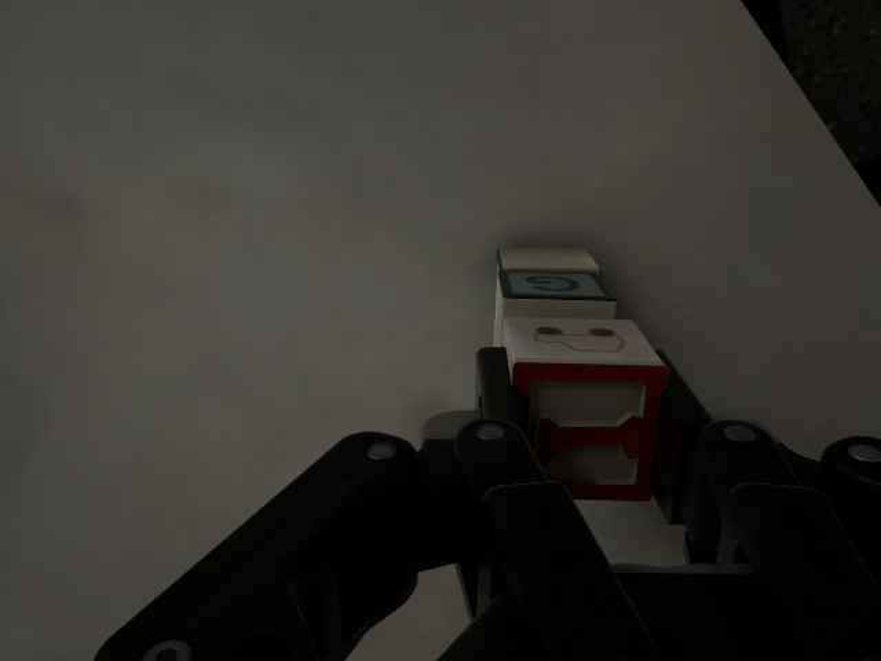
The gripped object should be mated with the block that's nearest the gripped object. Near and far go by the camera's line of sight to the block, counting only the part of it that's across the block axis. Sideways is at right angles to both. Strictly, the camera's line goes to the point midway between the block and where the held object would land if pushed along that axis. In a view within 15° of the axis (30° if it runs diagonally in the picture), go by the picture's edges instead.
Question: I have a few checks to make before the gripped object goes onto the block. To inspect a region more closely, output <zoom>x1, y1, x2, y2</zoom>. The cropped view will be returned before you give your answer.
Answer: <zoom>420, 190, 690, 460</zoom>
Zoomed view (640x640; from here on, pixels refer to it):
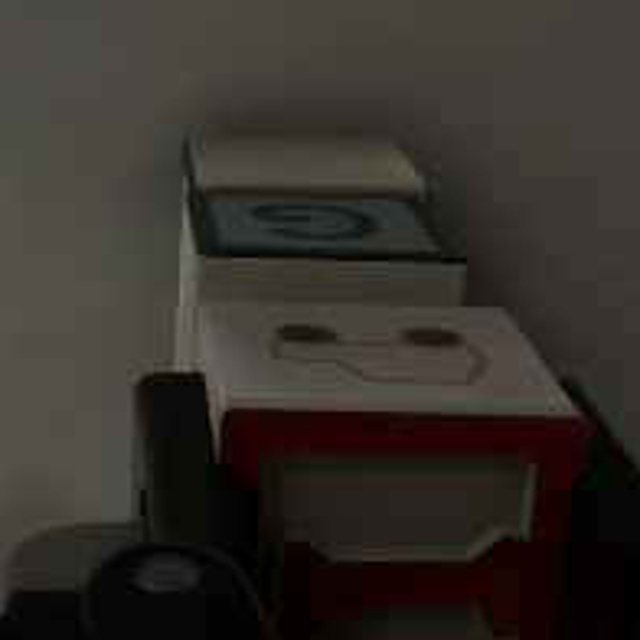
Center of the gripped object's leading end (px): (341, 444)
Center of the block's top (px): (323, 385)
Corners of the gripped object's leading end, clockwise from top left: (198, 297), (507, 305), (477, 584), (185, 576)
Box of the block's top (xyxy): [182, 250, 472, 513]
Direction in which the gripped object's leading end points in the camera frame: [0.02, -0.32, 0.95]
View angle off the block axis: 21°
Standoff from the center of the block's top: 22.1 mm
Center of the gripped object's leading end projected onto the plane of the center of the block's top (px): (315, 372)
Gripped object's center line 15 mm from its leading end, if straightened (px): (363, 504)
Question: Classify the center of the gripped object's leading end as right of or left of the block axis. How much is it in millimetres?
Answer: 0.4 mm left
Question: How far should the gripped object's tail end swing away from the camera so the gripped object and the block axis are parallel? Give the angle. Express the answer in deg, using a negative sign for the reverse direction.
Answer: -1
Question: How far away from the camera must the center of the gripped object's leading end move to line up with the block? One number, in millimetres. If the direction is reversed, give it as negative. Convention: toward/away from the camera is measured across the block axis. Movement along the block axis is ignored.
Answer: 1.7
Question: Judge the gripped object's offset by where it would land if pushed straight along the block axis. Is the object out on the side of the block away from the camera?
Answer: No
